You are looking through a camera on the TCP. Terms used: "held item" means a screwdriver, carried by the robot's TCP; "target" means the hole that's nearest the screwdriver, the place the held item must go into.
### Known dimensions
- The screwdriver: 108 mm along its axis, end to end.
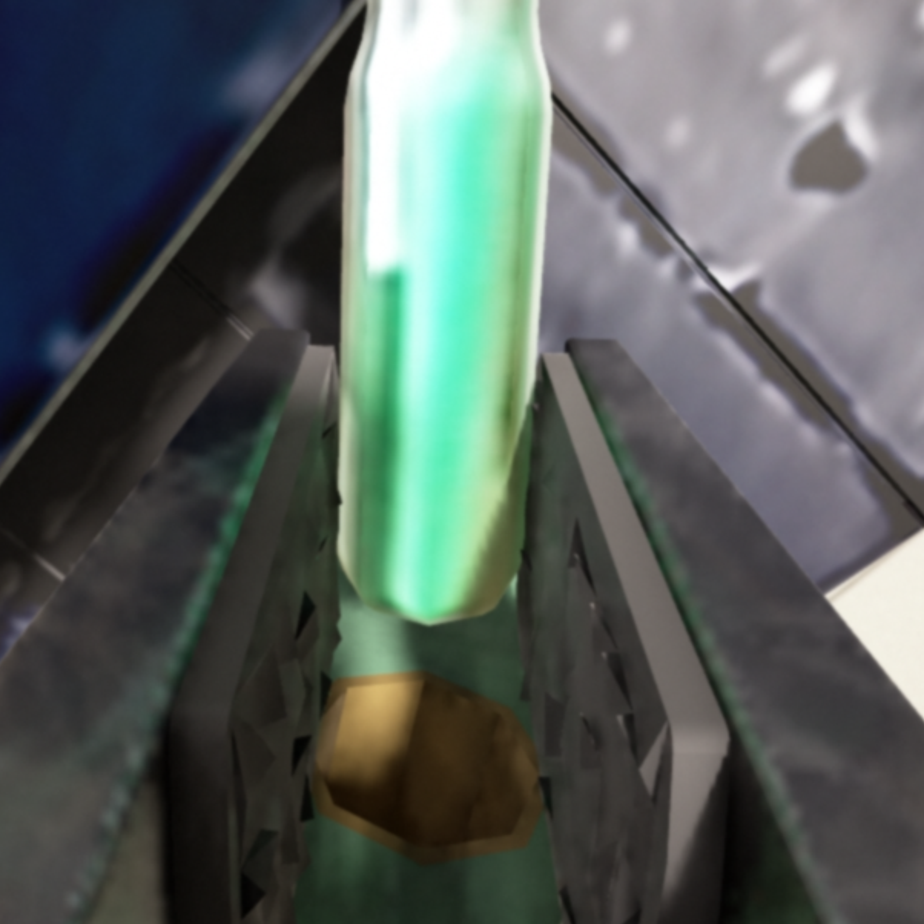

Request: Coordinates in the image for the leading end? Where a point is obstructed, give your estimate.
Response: (428, 584)

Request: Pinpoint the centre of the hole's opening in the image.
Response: (423, 755)

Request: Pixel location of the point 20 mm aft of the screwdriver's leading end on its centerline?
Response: (439, 337)

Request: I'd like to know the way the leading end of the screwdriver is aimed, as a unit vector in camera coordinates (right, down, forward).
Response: [-0.03, 0.93, 0.36]

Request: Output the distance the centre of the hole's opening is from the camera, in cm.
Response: 8.8 cm

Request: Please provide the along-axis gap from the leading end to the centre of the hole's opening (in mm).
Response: 15

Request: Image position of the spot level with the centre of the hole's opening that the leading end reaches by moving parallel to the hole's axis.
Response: (393, 734)

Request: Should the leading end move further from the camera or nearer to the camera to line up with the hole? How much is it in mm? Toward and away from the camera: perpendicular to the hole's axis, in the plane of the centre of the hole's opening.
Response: 1 mm nearer

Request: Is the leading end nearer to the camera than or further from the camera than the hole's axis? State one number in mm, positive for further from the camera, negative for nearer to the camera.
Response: 1

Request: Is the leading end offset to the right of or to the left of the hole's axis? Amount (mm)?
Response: 3 mm left

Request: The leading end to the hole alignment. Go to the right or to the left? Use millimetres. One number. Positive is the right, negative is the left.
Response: 3

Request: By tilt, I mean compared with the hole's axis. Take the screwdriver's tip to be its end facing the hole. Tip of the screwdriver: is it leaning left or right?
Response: Right.

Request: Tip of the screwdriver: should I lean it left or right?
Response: Left.
